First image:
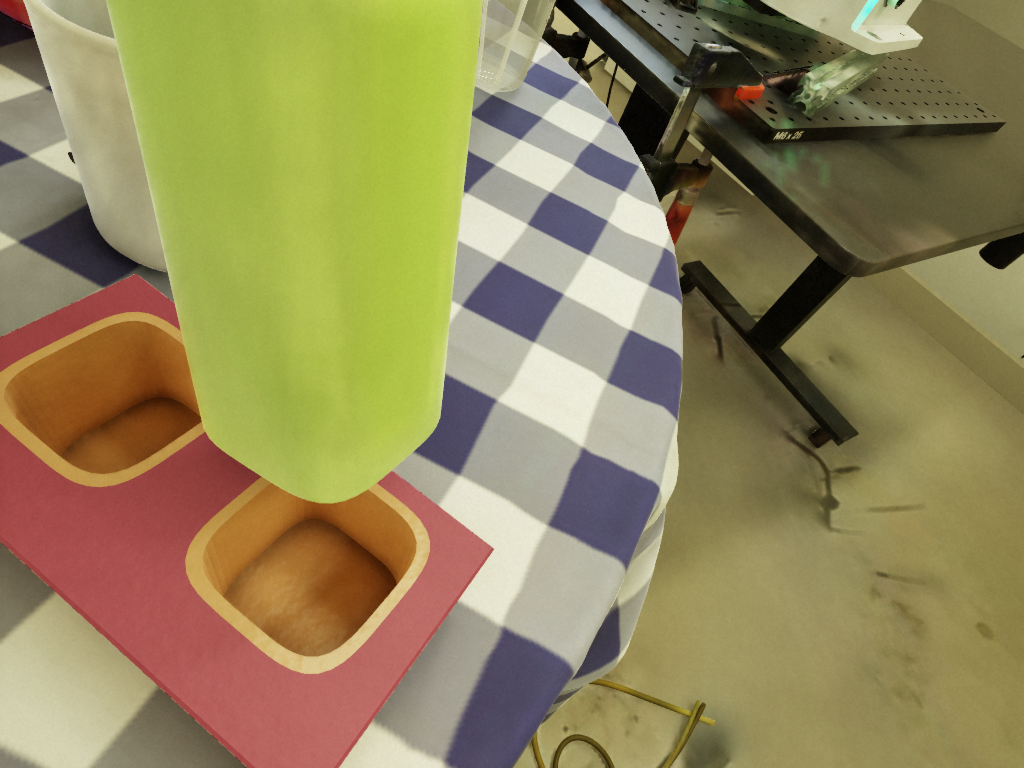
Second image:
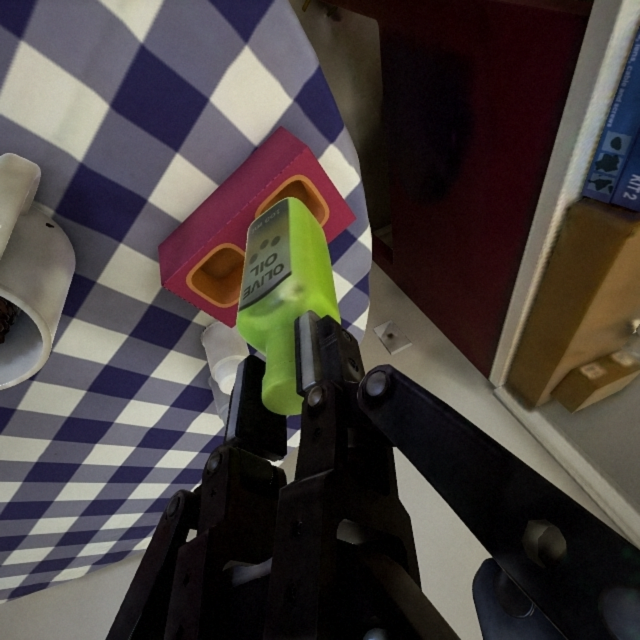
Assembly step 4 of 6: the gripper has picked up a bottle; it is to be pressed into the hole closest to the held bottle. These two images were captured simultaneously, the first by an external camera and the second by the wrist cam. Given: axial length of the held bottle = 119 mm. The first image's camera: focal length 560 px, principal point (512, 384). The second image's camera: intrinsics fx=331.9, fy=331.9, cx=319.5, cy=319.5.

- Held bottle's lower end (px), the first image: (328, 423)
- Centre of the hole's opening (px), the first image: (316, 549)
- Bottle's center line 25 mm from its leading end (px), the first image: (324, 325)
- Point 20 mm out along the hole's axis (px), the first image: (317, 514)
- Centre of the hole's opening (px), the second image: (293, 215)
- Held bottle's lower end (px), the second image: (287, 233)
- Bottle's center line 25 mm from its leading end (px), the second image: (289, 255)
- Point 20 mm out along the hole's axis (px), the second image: (303, 228)
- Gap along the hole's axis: 32 mm
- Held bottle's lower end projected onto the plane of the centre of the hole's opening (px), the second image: (272, 212)
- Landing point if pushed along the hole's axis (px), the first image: (324, 489)
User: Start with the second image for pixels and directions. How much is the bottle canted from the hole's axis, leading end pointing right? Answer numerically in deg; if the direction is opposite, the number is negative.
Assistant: +15
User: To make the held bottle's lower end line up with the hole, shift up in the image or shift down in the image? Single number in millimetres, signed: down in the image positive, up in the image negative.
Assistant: +5
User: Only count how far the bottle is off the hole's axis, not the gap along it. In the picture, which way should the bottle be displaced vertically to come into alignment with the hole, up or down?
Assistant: Down
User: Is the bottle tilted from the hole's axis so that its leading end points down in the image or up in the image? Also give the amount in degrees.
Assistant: Up, 1°
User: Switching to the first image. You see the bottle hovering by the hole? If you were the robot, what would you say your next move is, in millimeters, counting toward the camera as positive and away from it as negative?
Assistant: +16 mm
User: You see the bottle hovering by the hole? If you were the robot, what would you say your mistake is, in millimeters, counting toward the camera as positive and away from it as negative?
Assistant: -16 mm
